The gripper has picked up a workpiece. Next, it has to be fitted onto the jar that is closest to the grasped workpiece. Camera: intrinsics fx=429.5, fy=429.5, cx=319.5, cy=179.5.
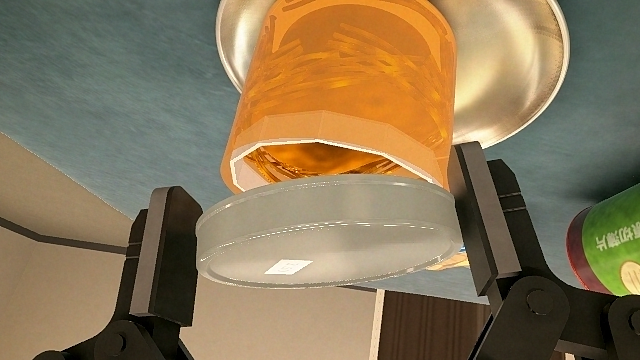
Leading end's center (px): [327, 226]
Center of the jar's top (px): [332, 194]
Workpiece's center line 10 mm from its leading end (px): [329, 255]
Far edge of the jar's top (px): [326, 226]
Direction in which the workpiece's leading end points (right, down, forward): [-0.08, -0.91, 0.40]
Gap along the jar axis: 0.0152 m
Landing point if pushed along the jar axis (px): [334, 185]
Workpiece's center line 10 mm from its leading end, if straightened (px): [321, 255]

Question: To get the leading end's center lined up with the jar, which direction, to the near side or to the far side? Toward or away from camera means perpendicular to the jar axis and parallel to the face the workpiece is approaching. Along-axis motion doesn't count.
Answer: Far side

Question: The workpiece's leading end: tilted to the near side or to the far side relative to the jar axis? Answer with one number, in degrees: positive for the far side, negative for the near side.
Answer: 0
